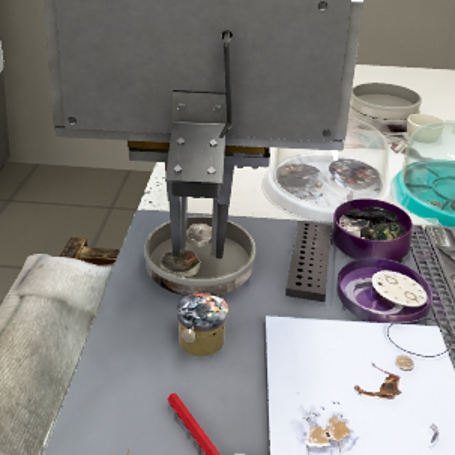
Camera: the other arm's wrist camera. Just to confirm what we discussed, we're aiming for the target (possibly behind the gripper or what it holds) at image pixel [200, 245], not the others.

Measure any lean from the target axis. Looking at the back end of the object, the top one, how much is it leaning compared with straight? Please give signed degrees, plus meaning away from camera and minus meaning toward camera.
-6°
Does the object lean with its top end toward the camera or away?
toward
